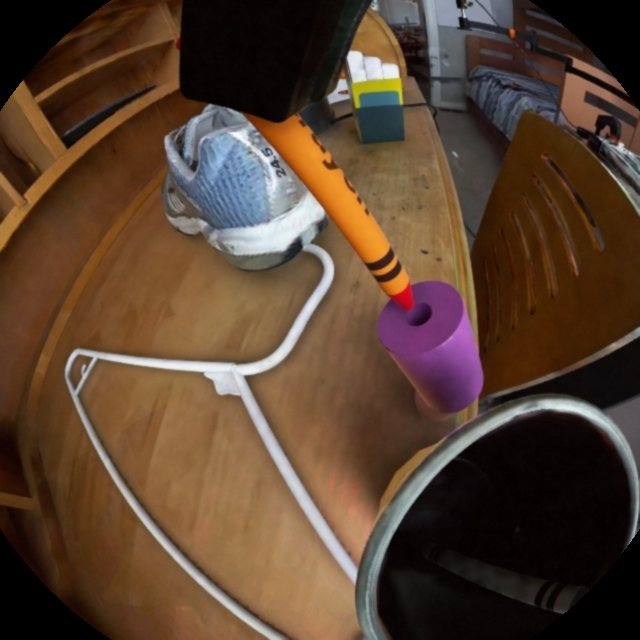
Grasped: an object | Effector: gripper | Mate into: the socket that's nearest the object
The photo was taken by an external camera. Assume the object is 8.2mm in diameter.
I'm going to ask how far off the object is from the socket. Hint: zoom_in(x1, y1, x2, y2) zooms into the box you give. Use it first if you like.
zoom_in(320, 200, 460, 340)
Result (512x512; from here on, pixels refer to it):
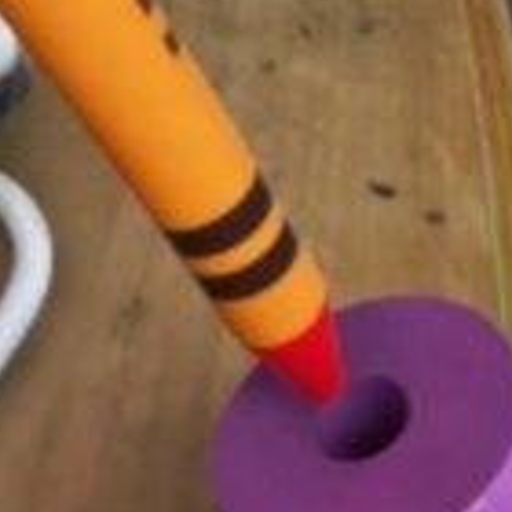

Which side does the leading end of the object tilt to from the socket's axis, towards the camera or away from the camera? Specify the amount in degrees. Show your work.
Leading end at (327, 391)
30 mm back along its center line: (157, 120)
If it were straight, that would be at (154, 106)
The difference has a component of 12.9 px towards the camera
At about 6.17 px/mm, that's 12.9 / 6.17 = 2.1 mm
Its rear end leans asin(2.1 / 30) = 4° that way, so its leading end points away from the camera
Answer: Away, 4 degrees

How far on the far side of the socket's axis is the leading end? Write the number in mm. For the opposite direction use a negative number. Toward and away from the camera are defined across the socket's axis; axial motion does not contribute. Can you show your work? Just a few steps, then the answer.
Leading end at (327, 391), socket at (360, 418)
Gap along the axis ≈ 2.4 mm
Pushed straight in, it lands at (337, 409)
Its miss has a component of 19.2 px away from the camera
Scale that way ≈ 8.33 px/mm
Offset = 19.2 / 8.33 = 2.3 mm
Answer: 2.3

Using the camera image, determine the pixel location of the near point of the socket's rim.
(379, 453)

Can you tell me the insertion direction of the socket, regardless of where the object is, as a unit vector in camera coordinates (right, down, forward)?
[0.57, 0.60, 0.55]
